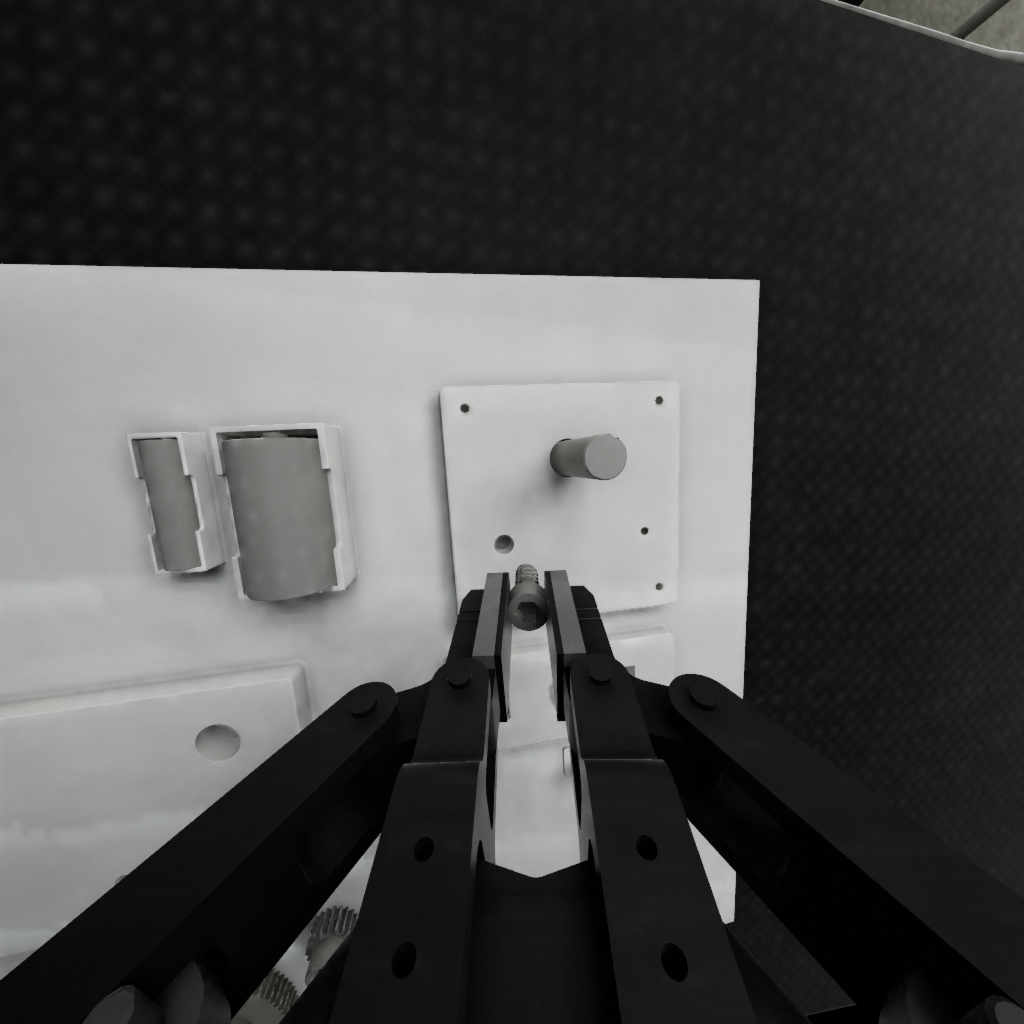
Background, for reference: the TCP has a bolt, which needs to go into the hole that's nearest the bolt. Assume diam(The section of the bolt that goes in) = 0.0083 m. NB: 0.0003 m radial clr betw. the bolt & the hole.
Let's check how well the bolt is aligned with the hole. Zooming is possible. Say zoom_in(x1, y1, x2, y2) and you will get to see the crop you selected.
zoom_in(470, 480, 600, 610)
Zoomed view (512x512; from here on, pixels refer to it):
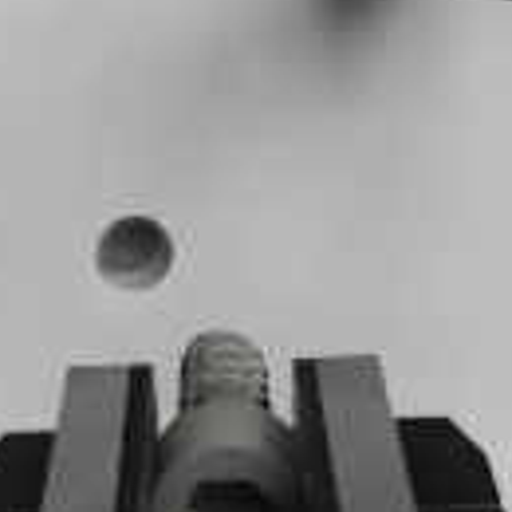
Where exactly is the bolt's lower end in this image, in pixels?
[223, 369]
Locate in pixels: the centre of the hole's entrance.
[134, 255]
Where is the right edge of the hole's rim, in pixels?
[172, 253]
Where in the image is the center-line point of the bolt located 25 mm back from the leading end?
[229, 500]
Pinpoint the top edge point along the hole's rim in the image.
[134, 217]
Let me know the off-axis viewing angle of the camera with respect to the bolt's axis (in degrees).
24°
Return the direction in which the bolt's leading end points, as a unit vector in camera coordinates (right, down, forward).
[0.02, -0.24, 0.97]
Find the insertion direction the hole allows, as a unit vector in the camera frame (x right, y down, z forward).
[-0.16, -0.14, 0.98]
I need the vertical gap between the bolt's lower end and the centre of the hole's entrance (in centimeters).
3.1 cm
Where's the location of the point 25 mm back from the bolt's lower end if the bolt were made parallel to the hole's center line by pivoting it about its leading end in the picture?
[288, 466]
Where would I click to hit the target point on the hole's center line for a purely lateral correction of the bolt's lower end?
[181, 329]
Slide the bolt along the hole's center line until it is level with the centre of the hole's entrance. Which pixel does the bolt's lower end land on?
[168, 287]
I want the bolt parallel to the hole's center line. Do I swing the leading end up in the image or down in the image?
Down
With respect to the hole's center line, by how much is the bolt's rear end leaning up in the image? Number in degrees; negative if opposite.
-6
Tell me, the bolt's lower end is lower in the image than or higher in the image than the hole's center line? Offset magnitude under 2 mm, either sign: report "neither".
Lower
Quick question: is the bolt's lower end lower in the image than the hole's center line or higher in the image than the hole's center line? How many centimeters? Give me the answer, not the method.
Lower, 0.4 cm
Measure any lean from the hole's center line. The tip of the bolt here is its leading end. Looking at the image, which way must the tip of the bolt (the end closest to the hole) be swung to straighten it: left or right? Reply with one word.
left
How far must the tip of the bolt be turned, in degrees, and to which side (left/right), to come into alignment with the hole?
10 degrees, left
